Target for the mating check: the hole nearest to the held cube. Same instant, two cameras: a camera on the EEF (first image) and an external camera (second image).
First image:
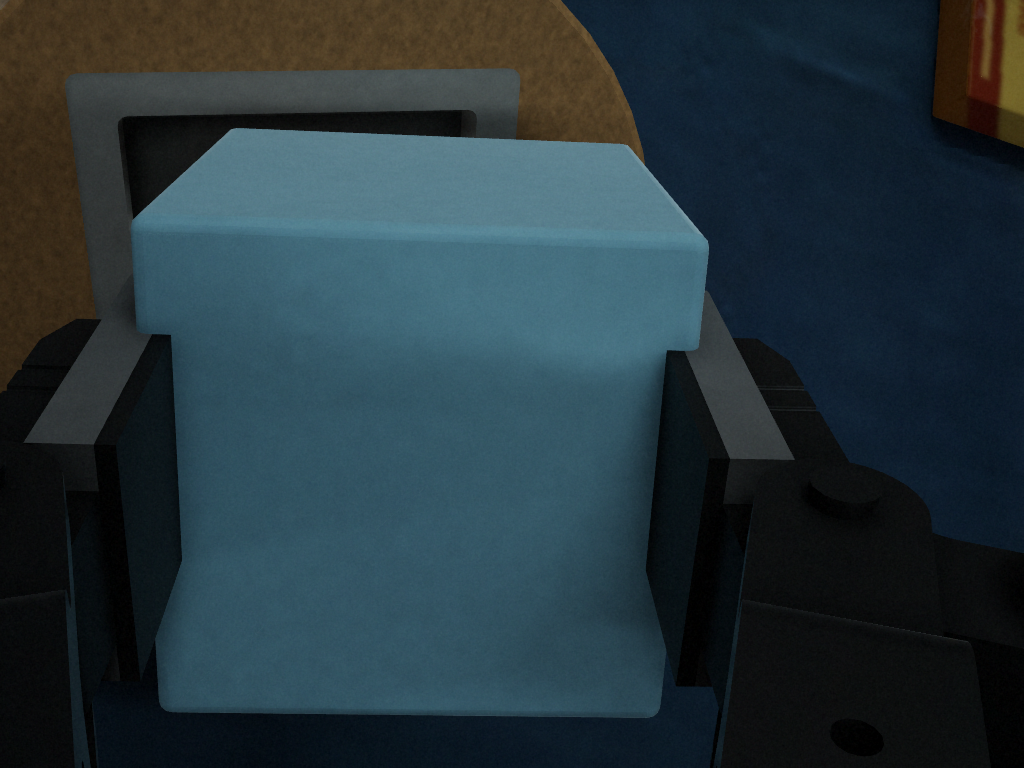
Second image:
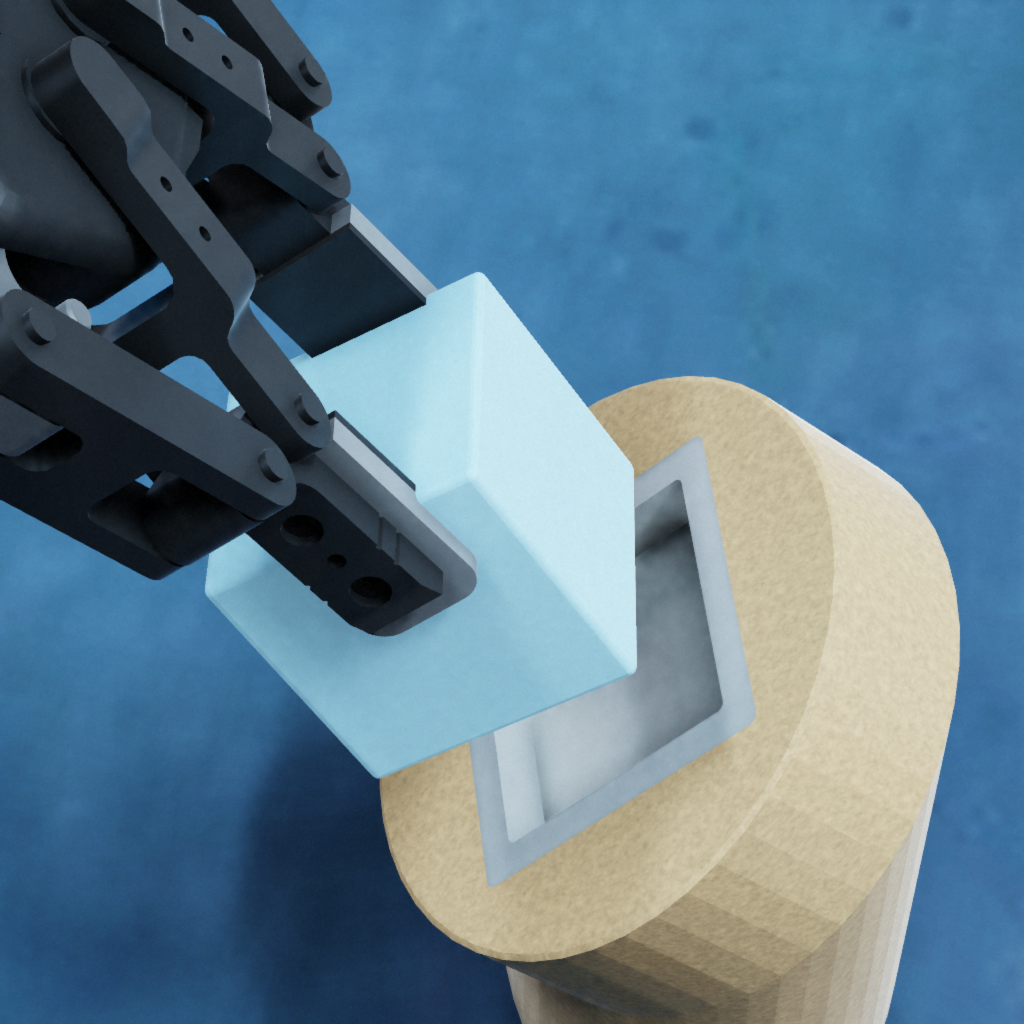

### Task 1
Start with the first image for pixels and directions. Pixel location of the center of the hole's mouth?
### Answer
(306, 270)
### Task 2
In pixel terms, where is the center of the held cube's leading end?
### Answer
(426, 327)
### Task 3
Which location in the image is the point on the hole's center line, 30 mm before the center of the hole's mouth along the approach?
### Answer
(327, 377)
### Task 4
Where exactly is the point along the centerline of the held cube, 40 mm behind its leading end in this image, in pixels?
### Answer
(420, 449)
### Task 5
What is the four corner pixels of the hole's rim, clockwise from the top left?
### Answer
(116, 116), (477, 109), (461, 395), (150, 417)
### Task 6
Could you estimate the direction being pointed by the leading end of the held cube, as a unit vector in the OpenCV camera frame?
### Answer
[-0.05, -0.35, 0.94]
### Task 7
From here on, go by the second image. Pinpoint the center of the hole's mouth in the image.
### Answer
(595, 659)
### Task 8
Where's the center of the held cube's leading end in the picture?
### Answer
(508, 622)
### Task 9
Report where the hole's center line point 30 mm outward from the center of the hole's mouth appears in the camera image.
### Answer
(476, 596)
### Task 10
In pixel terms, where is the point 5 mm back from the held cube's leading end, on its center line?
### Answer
(492, 603)
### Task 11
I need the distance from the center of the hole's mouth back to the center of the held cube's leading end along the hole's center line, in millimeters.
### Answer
33.2 mm
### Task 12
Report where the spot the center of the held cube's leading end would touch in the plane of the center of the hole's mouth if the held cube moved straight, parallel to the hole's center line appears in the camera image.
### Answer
(641, 693)
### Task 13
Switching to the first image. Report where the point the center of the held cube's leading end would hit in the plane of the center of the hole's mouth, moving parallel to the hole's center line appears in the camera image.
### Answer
(389, 215)
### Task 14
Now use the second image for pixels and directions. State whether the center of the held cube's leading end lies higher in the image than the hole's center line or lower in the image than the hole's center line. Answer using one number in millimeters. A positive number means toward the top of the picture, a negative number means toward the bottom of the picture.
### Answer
-1.4
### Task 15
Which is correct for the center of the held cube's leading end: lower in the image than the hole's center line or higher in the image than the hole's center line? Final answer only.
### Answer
Lower
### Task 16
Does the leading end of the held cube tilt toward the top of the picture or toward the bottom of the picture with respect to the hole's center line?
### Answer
Down
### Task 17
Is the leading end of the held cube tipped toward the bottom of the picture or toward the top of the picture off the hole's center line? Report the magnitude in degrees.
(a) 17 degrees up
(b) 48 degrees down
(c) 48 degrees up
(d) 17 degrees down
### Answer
d
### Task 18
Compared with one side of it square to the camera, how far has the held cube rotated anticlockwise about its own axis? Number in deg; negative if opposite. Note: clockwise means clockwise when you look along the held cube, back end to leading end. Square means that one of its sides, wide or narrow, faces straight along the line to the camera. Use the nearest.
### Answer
-28
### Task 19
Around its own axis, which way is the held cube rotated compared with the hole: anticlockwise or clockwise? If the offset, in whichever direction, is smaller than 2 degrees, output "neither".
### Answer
neither
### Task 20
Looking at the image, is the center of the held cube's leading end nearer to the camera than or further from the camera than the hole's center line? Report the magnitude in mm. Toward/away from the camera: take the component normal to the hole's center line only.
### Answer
Nearer, 15.3 mm
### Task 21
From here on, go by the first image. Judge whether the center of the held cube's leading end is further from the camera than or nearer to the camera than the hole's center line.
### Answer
Nearer
